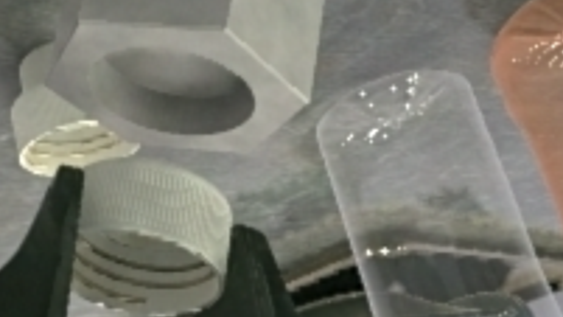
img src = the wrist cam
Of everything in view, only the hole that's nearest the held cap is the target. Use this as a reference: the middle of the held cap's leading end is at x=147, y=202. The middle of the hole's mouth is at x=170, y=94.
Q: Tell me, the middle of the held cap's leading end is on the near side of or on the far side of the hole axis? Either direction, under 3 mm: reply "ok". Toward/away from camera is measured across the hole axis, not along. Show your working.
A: Leading end at x=147, y=202, hole at x=170, y=94
Gap along the axis ≈ 21.6 mm
Pushed straight in, it lands at x=169, y=94
Its miss has a component of 0.1 px to the far side
Scale that way ≈ 2.71 px/mm
Offset = 0.1 / 2.71 = 0.0 mm
Answer: ok
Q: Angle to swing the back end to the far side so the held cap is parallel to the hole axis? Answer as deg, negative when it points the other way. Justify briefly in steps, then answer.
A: If it were straight, the held cap would be seen about 67° from end-on
It's seen about 59° from end-on
Its back end leans 67 - 59 = 8° to the near side, so its leading end points to the far side
Answer: 8
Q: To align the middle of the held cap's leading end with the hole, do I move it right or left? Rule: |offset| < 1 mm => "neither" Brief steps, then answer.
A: Leading end at x=147, y=202, hole at x=170, y=94
Gap along the axis ≈ 21.6 mm
Pushed straight in, it lands at x=169, y=94
Its miss has a component of 1.1 px left
Scale that way ≈ 5.55 px/mm
Offset = 1.1 / 5.55 = 0.2 mm
Answer: neither
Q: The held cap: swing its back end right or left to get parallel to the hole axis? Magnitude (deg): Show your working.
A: Leading end at x=147, y=202
10 mm back along its center line: x=137, y=253
If it were straight, that would be at x=136, y=257
The difference has a component of 0.9 px right
At about 6.0 px/mm, that's 0.9 / 6.0 = 0.2 mm
Its back end leans asin(0.2 / 10) = 1° that way, so its leading end points left
Answer: Left, 1 degree
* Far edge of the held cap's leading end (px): x=139, y=243
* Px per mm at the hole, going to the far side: 2.7
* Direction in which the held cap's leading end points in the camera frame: [0.18, -0.83, 0.53]
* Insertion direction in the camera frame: [0.20, -0.90, 0.39]
